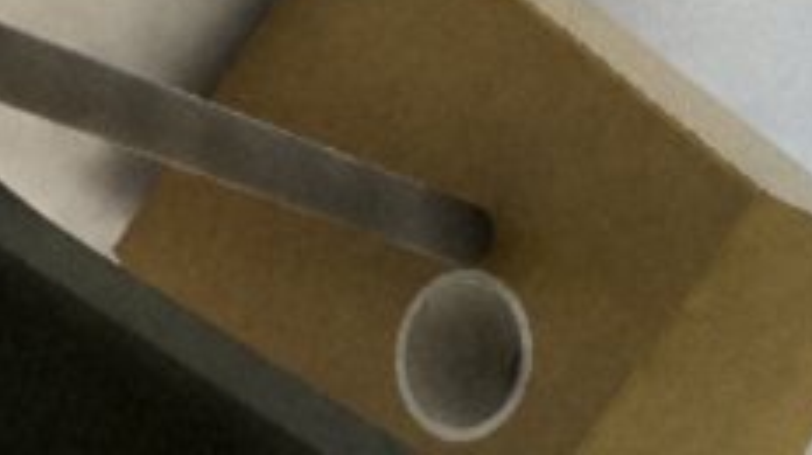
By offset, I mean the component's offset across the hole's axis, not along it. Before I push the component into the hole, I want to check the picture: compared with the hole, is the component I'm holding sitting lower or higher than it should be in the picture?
higher

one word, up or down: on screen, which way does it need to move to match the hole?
down

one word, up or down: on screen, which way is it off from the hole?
up

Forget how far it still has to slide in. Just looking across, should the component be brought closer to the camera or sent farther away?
closer

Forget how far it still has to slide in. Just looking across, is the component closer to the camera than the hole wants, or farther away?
farther away

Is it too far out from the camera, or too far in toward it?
Too far out from the camera, 2 mm.
